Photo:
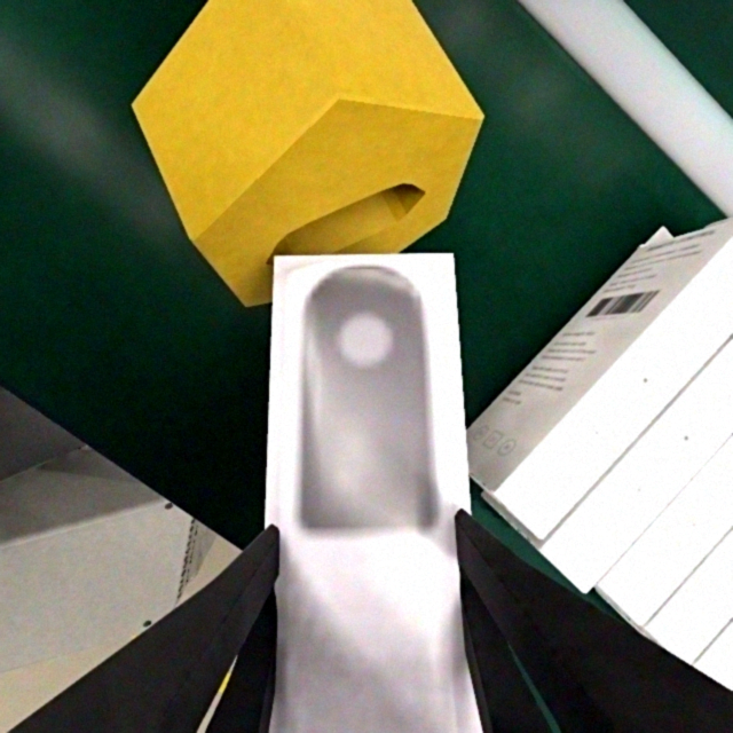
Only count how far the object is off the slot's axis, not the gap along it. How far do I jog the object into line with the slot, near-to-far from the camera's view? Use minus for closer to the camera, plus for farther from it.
+4.2 mm

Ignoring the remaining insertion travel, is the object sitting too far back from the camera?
No.

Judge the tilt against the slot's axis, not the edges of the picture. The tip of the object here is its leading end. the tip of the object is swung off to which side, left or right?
right

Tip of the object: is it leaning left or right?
Right.

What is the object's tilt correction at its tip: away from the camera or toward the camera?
The tip needs 7° toward the camera.

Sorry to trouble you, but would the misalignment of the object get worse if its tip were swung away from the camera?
Yes

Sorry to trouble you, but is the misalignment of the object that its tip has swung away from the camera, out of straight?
Yes
